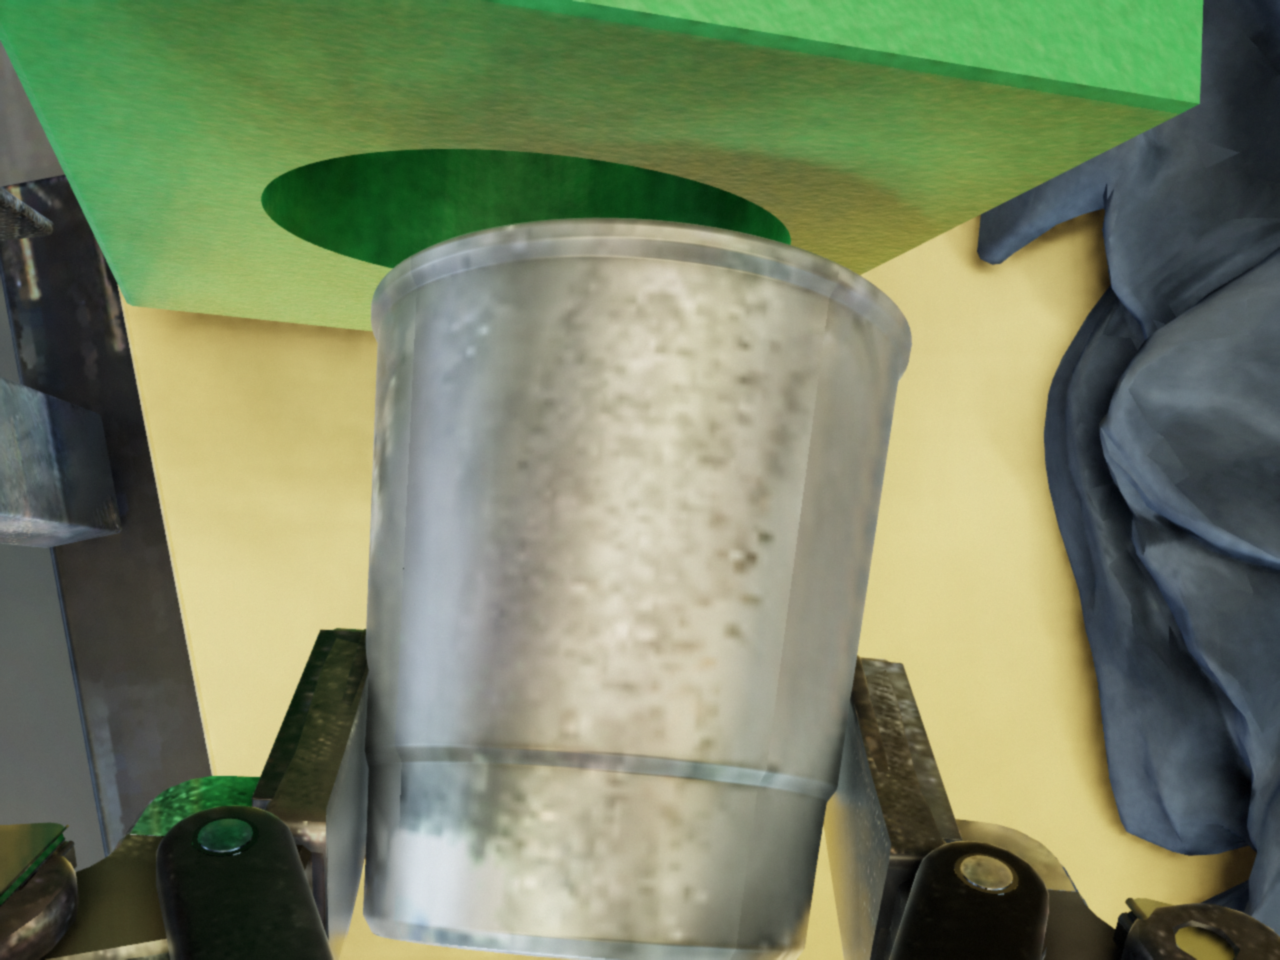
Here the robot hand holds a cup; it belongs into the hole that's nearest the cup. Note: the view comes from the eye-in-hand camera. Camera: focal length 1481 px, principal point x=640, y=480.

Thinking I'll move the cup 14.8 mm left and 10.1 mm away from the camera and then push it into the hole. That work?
No. Swing the cup's tail end 10.5 degrees away from the camera, pivoting on its leading end. Then make that move, and push it straight in.
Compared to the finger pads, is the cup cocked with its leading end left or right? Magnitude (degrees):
Right, 0.9 degrees
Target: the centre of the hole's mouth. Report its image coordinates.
x=528, y=232
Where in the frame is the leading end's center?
x=640, y=335
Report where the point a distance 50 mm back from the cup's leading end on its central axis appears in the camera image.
x=607, y=751
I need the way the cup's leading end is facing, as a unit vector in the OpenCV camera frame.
[0.07, -0.96, 0.26]
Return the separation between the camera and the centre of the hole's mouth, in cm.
19.4 cm
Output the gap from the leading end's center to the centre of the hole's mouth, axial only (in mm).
14.1 mm
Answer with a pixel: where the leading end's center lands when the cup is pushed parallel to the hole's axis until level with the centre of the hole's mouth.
x=647, y=221
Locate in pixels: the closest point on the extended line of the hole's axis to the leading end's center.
x=520, y=340
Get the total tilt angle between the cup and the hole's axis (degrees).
10.6 degrees
